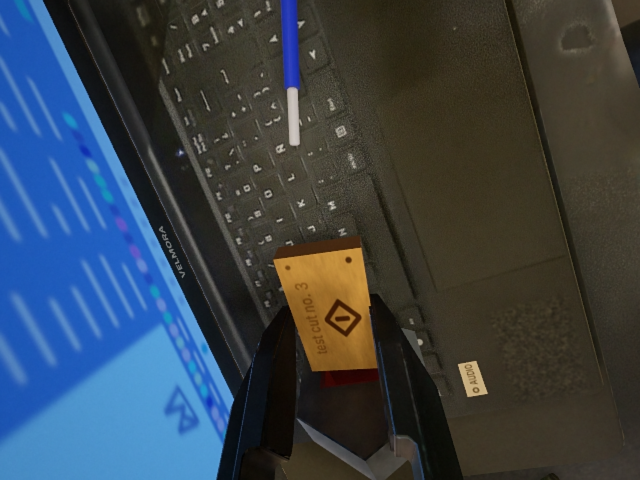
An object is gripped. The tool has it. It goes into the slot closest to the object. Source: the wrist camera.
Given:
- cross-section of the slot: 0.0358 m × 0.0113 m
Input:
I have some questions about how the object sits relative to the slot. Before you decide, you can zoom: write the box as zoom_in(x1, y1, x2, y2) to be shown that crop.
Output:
zoom_in(250, 210, 450, 410)
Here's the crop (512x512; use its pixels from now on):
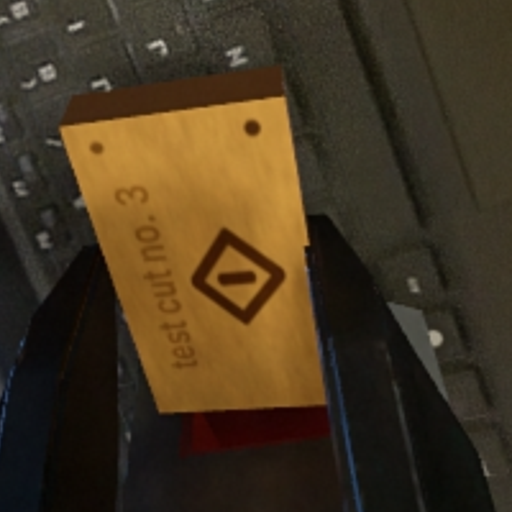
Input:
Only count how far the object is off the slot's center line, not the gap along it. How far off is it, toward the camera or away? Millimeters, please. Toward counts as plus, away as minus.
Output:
-2.6 mm
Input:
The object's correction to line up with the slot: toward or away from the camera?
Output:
Toward
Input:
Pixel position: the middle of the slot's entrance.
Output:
[278, 412]
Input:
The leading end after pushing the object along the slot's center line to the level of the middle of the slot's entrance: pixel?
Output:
[255, 410]
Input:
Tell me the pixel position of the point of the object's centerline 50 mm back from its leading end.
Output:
[195, 190]
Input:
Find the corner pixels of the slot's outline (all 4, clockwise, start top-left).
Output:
[194, 398], [364, 372], [374, 427], [191, 451]
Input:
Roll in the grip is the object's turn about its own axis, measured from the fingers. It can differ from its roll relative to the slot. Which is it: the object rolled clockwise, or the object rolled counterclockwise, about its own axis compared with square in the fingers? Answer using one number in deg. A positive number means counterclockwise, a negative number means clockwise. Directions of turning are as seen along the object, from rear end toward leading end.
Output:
-0.7
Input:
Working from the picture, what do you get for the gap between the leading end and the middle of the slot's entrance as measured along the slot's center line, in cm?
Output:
0.75 cm
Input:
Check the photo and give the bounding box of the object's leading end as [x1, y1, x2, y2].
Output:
[160, 362, 334, 414]
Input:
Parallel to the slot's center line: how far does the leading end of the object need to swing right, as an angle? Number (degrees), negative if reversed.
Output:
7.5
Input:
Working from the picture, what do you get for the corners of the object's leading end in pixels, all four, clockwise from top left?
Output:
[164, 374], [329, 362], [334, 404], [160, 414]
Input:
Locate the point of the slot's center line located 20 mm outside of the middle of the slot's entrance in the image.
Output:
[250, 349]
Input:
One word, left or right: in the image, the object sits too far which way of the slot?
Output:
left
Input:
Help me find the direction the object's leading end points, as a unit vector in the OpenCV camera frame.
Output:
[0.21, 0.85, 0.48]
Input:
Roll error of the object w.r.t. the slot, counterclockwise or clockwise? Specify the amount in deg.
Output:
Clockwise, 0.4°
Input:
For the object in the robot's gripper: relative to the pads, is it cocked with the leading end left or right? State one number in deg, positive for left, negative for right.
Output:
-0.2
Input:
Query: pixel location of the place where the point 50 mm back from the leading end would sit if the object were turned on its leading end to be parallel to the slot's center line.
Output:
[157, 203]
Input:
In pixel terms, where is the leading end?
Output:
[245, 388]
